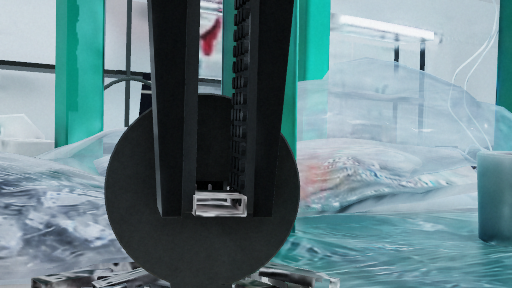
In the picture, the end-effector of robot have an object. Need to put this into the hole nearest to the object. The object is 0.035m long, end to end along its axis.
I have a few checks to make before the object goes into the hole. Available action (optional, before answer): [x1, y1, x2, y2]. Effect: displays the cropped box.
[150, 140, 250, 240]
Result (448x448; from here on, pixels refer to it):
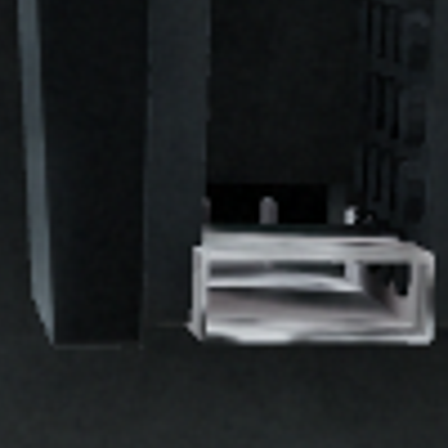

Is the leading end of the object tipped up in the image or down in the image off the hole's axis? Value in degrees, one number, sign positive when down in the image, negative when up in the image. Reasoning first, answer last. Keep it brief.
Leading end at (232, 231)
30 mm back along its center line: (303, 289)
If it were straight, that would be at (243, 281)
The difference has a component of 8.8 px down in the image
At about 18.93 px/mm, that's 8.8 / 18.93 = 0.5 mm
Its rear end leans asin(0.5 / 30) = 1° that way, so its leading end points up in the image
Final answer: -1

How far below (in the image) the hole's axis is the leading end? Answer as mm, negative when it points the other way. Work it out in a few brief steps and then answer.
Leading end at (232, 231), hole at (240, 228)
Gap along the axis ≈ 2.3 mm
Pushed straight in, it lands at (231, 228)
Its miss has a component of 0.3 px down in the image
Scale that way ≈ 15.9 px/mm
Offset = 0.3 / 15.9 = 0.0 mm
Final answer: 0.0

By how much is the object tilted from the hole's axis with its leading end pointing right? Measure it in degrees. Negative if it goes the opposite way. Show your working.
Leading end at (232, 231)
30 mm back along its center line: (303, 289)
If it were straight, that would be at (243, 281)
The difference has a component of 59.7 px right
At about 19.0 px/mm, that's 59.7 / 19.0 = 3.1 mm
Its rear end leans asin(3.1 / 30) = 6° that way, so its leading end points left
Final answer: -6
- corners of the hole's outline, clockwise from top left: (135, 181), (346, 185), (344, 275), (133, 271)
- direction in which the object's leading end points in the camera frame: [-0.20, -0.03, 0.98]
